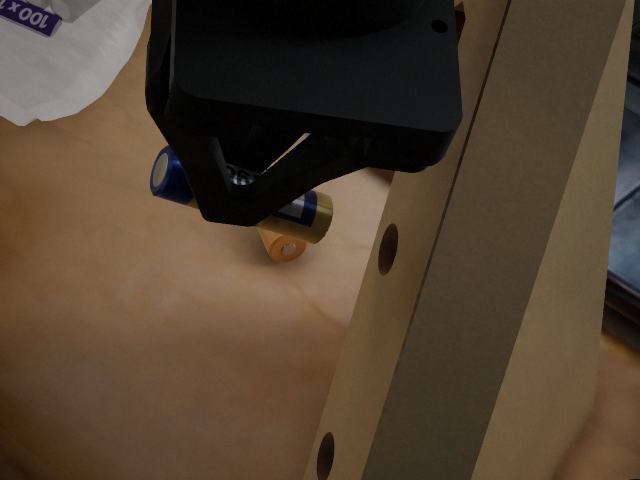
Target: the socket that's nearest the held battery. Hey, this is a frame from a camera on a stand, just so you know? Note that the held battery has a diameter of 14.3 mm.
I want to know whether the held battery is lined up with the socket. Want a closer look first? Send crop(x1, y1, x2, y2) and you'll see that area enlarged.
crop(240, 130, 420, 310)
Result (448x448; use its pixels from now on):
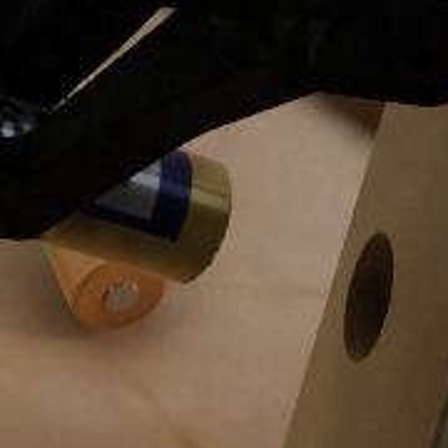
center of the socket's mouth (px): (368, 297)
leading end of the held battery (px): (208, 224)
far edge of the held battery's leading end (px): (183, 219)
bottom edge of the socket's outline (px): (355, 362)
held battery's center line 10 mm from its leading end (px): (130, 200)
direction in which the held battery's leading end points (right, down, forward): [0.87, 0.26, 0.41]
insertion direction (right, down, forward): [0.94, 0.19, 0.29]
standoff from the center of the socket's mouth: 0.0199 m
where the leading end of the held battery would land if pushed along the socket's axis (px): (373, 258)
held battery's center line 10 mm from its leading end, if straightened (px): (124, 207)

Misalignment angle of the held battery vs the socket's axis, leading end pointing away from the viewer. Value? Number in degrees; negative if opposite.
7.4

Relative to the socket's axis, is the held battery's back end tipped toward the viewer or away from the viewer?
toward

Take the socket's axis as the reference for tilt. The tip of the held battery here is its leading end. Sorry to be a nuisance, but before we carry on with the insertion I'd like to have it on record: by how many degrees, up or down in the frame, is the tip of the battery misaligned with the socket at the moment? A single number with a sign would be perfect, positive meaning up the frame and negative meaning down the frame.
-5.0°

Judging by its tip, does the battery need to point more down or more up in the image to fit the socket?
up
